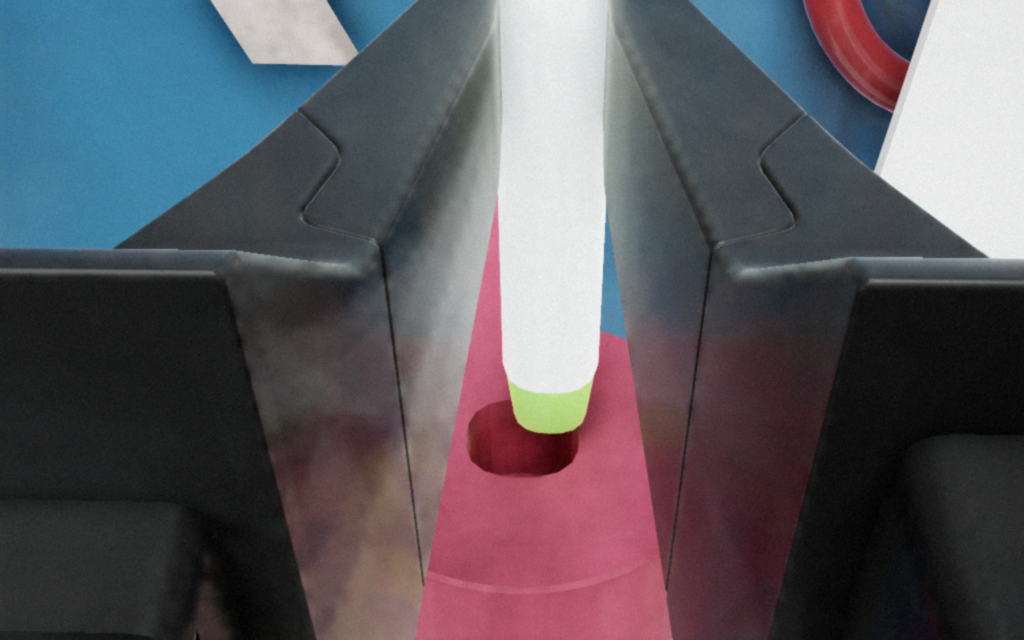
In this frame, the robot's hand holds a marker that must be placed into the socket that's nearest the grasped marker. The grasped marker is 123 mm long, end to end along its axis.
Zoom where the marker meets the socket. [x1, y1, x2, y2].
[320, 120, 800, 600]
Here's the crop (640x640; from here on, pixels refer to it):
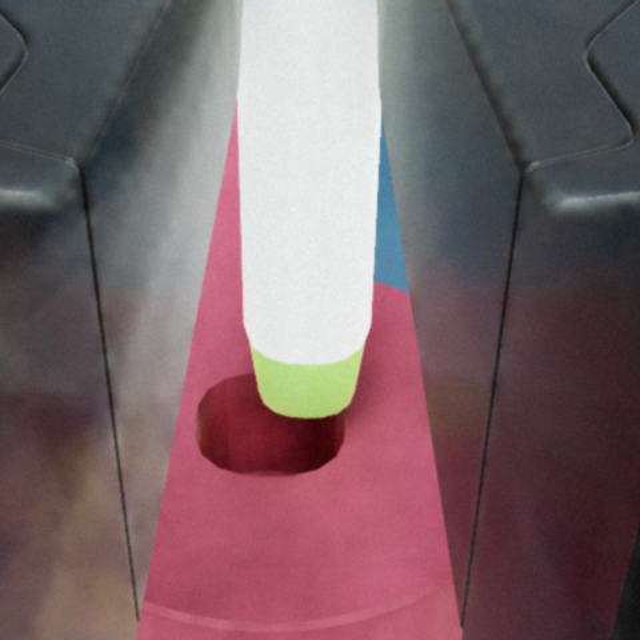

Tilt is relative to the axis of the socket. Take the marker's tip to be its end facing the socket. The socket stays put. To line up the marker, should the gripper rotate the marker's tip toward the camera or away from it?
Rotate the tip 9° toward the camera.

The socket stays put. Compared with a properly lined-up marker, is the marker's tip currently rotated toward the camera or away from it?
The tip is rotated 9° away from the camera.

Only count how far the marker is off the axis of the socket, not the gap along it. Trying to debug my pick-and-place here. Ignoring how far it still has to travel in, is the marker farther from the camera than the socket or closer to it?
Farther

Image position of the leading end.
(306, 386)

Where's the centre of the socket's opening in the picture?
(270, 422)

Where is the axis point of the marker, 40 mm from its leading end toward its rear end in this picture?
(309, 57)

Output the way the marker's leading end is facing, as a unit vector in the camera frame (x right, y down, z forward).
[0.02, 0.69, 0.72]

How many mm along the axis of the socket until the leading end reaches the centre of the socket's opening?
3.0 mm

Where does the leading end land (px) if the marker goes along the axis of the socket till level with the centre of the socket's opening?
(306, 409)
